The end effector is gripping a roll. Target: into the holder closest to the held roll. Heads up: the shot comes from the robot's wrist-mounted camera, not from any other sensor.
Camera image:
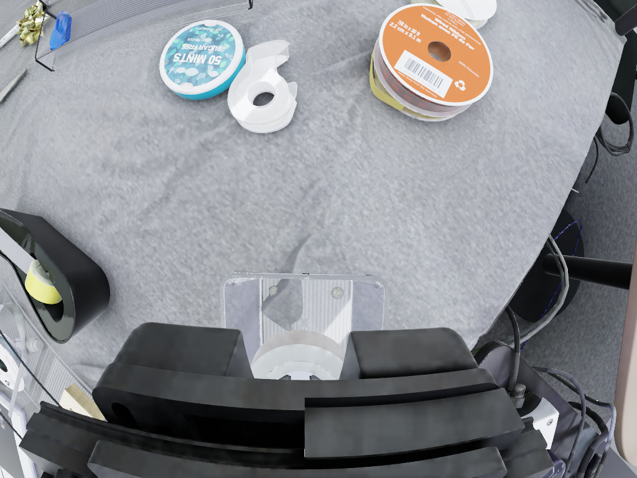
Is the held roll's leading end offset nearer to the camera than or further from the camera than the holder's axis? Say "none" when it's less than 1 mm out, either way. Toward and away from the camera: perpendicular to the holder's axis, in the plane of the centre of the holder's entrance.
none
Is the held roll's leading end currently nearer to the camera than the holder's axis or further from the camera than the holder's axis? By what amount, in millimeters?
Further, 1 mm
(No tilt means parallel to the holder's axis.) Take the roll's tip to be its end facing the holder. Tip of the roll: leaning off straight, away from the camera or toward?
Toward
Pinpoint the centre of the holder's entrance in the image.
(303, 356)
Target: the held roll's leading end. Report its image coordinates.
(301, 375)
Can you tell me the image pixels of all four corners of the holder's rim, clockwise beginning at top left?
(222, 276), (385, 279), (375, 419), (231, 416)
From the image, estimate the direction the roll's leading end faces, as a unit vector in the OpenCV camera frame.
[-0.01, -0.10, 0.99]
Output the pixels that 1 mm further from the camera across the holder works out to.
1.5
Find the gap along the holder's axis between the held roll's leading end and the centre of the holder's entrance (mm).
25 mm
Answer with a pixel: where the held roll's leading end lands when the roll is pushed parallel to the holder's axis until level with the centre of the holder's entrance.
(302, 357)
